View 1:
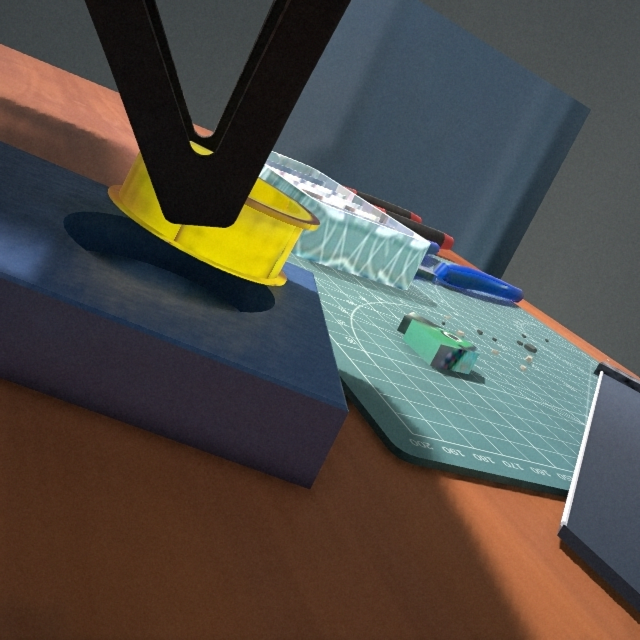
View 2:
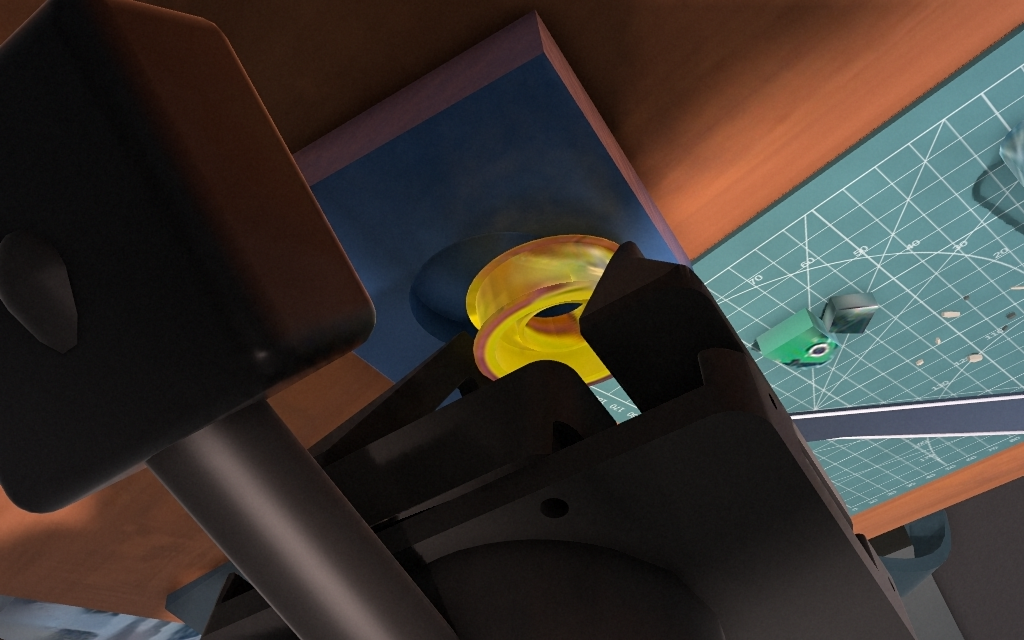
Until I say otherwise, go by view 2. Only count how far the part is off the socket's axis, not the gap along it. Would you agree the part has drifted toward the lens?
Yes
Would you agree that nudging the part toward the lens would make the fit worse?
Yes
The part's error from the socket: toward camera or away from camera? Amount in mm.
Toward camera, 2.9 mm.
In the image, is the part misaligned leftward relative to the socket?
No
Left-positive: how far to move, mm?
14.9 mm
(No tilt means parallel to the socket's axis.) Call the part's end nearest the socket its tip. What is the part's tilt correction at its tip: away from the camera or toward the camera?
The tip needs 4° away from the camera.
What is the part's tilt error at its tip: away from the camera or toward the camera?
The tip is off by 4° toward the camera.
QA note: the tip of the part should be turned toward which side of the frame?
Right
